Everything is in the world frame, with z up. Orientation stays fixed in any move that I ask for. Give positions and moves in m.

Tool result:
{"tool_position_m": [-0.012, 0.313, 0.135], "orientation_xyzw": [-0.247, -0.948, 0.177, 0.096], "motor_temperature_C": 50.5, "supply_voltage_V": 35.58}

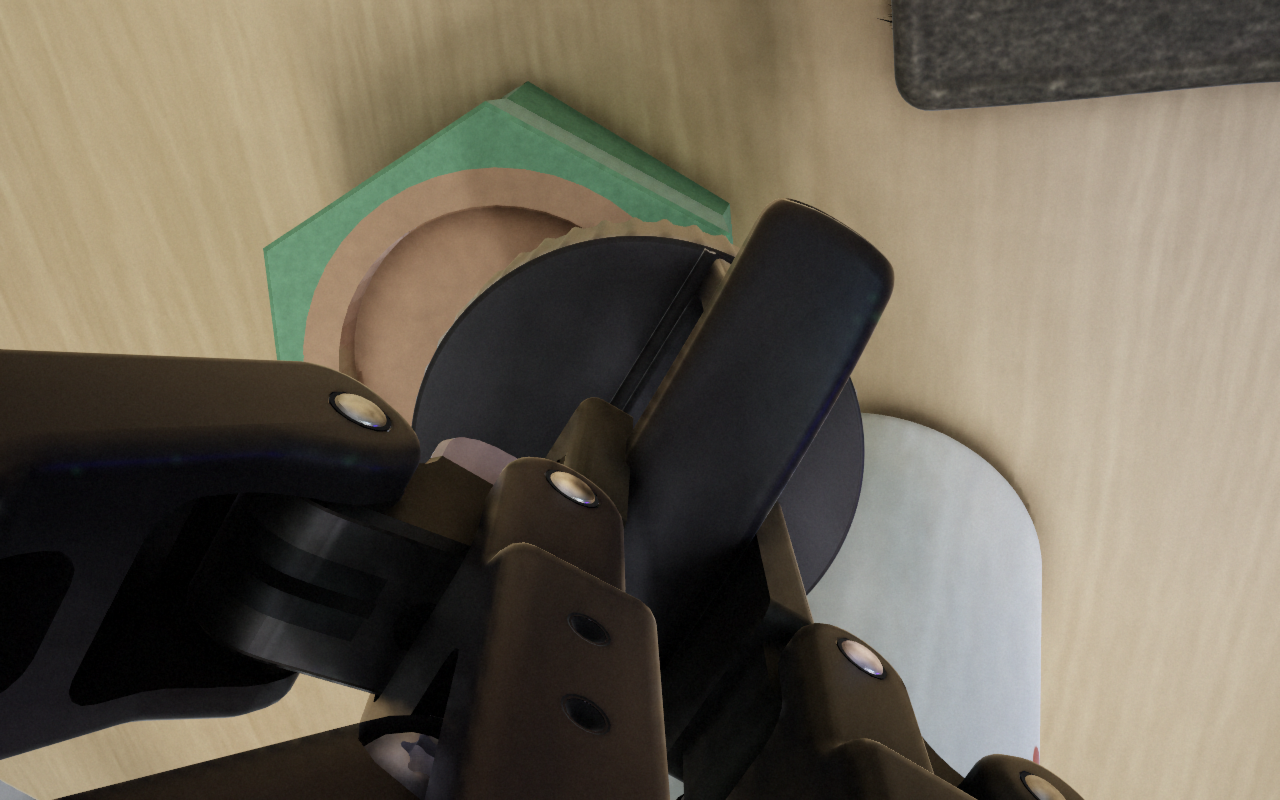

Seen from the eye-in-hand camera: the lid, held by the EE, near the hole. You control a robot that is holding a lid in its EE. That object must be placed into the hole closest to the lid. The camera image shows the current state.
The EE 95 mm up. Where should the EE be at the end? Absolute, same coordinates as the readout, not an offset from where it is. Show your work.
Now at [-0.012, 0.313, 0.135]
Move by [0.000, 0.000, 0.095]
x: -0.012 + 0.000 = -0.012
y: 0.313 + 0.000 = 0.313
z: 0.135 + 0.095 = 0.230
=> [-0.012, 0.313, 0.230]
